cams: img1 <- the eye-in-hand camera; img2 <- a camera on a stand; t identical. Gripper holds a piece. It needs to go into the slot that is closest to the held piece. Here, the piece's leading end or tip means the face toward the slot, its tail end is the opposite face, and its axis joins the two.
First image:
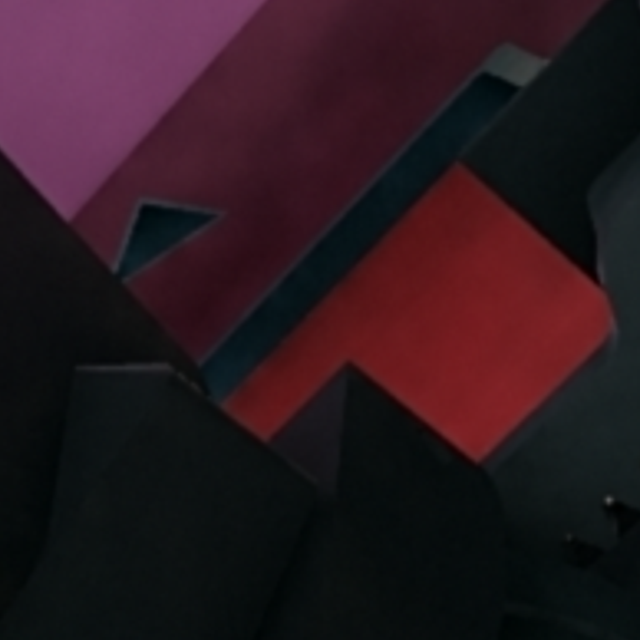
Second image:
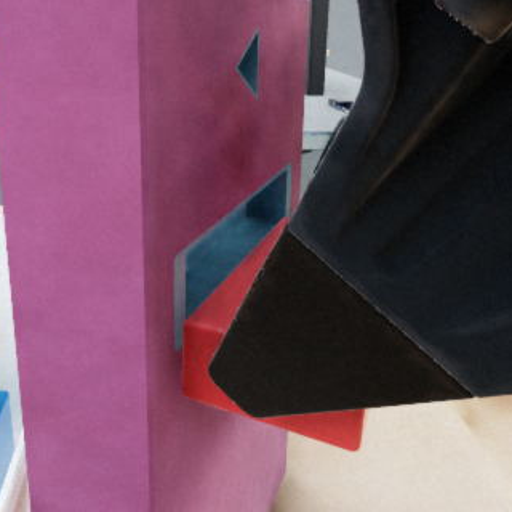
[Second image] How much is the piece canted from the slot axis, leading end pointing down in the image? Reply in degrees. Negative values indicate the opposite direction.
-1
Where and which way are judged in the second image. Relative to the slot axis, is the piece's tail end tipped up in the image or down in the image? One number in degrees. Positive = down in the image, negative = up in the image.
1
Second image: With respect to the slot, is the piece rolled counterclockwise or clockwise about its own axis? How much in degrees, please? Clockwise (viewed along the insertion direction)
1 degree clockwise
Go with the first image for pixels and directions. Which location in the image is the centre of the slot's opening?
[338, 259]
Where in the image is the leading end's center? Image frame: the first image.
[363, 285]
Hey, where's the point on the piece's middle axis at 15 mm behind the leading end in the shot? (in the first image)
[432, 372]
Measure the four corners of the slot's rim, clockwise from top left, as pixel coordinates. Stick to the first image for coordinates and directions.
[482, 69], [533, 91], [215, 421], [144, 425]
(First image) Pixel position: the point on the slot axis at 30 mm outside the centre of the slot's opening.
[487, 447]
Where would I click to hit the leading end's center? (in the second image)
[241, 288]
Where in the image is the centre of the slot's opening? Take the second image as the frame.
[246, 235]
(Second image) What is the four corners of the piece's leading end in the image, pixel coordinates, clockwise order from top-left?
[282, 215], [279, 267], [179, 398], [180, 321]
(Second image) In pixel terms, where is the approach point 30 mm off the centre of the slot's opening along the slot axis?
[390, 260]
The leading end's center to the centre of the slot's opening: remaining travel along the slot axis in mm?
0.3 mm
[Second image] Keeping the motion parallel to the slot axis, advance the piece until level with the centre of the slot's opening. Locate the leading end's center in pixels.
[239, 288]
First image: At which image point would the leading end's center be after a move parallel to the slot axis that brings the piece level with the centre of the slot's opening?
[361, 283]
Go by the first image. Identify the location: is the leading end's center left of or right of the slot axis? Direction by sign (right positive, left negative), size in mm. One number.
0.3
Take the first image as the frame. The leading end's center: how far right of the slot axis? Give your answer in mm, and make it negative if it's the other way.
0.3
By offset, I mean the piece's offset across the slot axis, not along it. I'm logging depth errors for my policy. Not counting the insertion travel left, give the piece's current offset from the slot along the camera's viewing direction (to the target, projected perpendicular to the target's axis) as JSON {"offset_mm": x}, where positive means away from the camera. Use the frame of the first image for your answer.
{"offset_mm": 11.5}
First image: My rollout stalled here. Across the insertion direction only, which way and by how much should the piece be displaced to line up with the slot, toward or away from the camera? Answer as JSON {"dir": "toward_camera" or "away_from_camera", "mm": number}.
{"dir": "toward_camera", "mm": 11.5}
